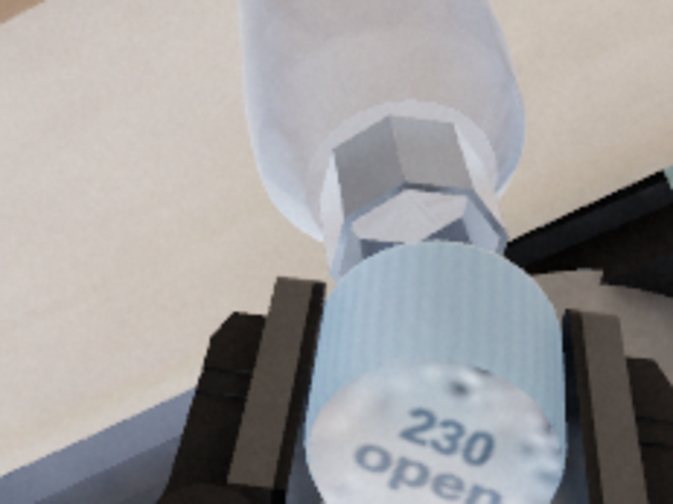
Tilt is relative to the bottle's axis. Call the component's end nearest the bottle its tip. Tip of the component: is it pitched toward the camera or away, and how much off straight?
Away, 5°
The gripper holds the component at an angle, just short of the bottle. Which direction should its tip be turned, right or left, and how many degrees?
Left, 11 degrees
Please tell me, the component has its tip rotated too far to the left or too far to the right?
Too far to the right.
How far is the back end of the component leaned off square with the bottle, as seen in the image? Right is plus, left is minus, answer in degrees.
-11°
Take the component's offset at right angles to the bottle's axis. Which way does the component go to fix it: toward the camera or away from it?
Away from the camera, 3.4 mm.
